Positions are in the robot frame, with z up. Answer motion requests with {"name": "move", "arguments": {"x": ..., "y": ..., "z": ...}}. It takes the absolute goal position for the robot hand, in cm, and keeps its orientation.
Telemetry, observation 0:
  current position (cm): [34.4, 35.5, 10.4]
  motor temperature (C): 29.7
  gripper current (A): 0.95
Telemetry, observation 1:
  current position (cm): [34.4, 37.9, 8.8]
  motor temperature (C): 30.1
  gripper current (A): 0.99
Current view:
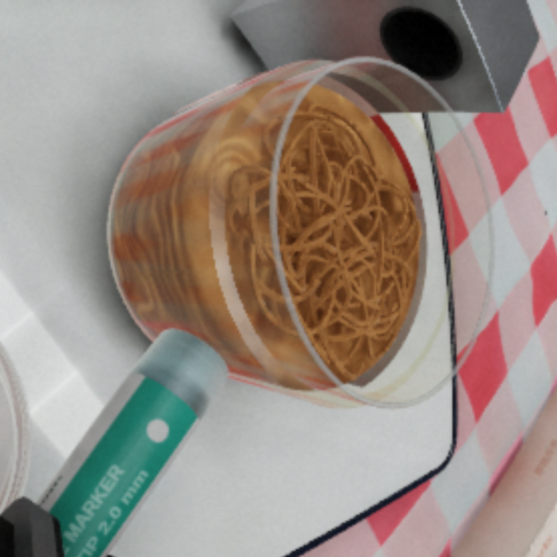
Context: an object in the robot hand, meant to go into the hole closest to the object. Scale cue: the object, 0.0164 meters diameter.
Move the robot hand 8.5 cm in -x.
{"name": "move", "arguments": {"x": 25.9, "y": 37.9, "z": 8.8}}
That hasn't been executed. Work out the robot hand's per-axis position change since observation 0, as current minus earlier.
[0.0, 2.4, -1.6]
